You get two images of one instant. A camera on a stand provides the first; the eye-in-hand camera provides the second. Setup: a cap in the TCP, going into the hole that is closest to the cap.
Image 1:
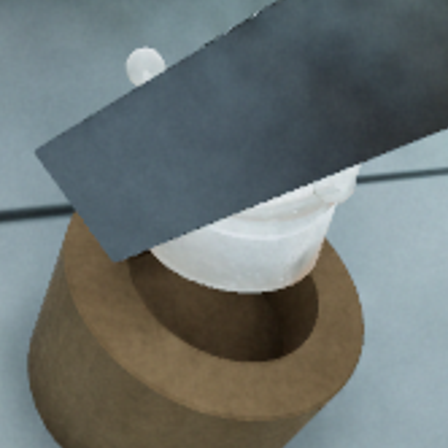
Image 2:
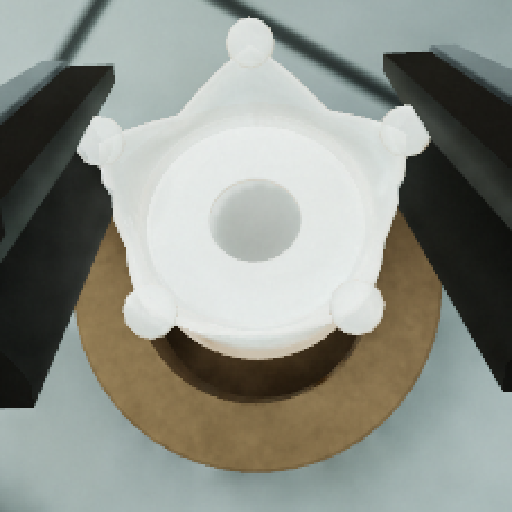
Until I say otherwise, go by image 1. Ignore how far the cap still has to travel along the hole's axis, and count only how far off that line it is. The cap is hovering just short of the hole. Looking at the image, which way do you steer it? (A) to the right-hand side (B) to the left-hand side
A
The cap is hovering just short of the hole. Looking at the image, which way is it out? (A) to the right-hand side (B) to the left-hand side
B
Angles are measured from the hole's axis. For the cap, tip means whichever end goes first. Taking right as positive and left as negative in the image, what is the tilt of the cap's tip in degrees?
14°
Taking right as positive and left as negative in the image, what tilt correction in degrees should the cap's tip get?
-14°
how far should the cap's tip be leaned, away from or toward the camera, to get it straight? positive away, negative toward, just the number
+3°
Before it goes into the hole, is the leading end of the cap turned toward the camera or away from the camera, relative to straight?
toward
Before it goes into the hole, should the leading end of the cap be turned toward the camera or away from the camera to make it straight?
away
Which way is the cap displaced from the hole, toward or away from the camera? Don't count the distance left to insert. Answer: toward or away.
away
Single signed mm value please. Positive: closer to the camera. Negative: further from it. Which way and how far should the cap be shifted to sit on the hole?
2
